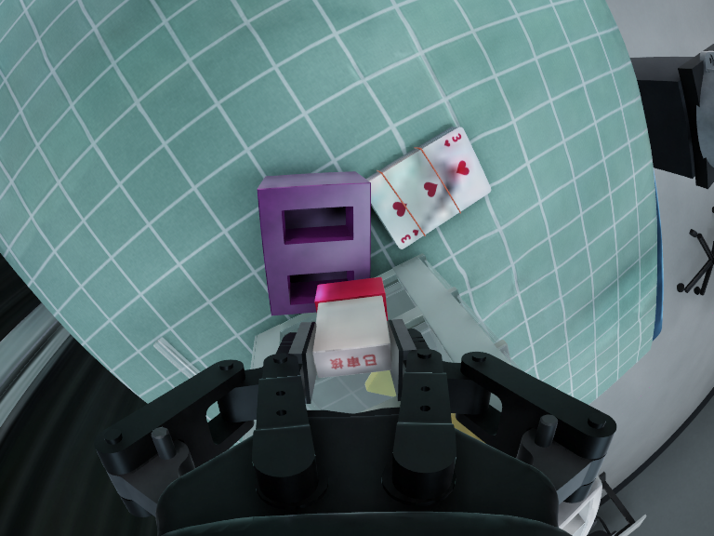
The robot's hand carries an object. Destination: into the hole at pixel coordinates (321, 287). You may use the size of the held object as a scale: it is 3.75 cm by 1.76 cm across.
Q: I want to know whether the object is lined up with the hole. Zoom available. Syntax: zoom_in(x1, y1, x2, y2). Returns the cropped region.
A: zoom_in(250, 210, 440, 400)
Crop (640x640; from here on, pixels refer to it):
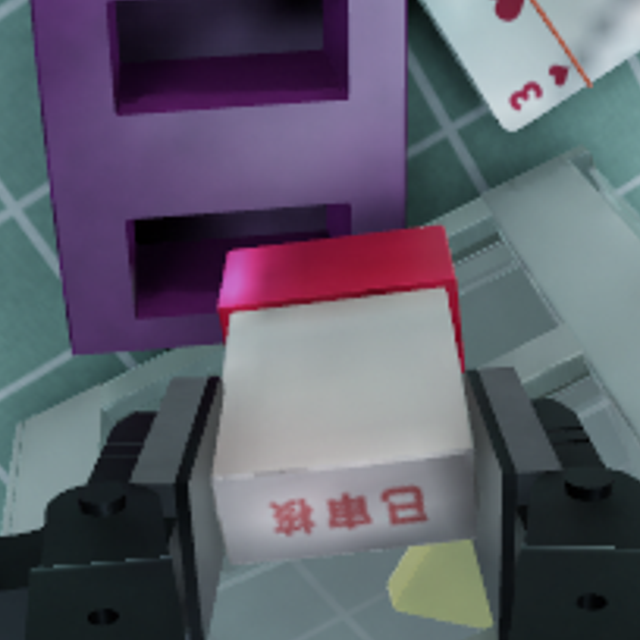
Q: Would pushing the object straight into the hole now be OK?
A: Not yet. Tilt the object's tail end 8° right and 2° farther from the camera, pivoting on its leading end. Turn it 7° clockwise, as seen from its tail end. Move the object 1.62 cm left and 0.47 cm closer to the camera. Then guide it straight in.
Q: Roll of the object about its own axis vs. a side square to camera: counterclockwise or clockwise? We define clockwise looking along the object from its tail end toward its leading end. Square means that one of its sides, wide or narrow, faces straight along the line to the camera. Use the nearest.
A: counterclockwise
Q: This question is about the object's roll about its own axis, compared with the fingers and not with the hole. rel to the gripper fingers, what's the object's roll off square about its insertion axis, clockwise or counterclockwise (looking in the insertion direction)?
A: counterclockwise
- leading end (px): (341, 281)
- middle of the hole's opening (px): (241, 261)
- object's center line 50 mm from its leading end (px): (346, 448)
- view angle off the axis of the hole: 27°
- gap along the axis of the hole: 0.79 cm
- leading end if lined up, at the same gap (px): (244, 282)
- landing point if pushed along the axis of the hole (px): (334, 261)
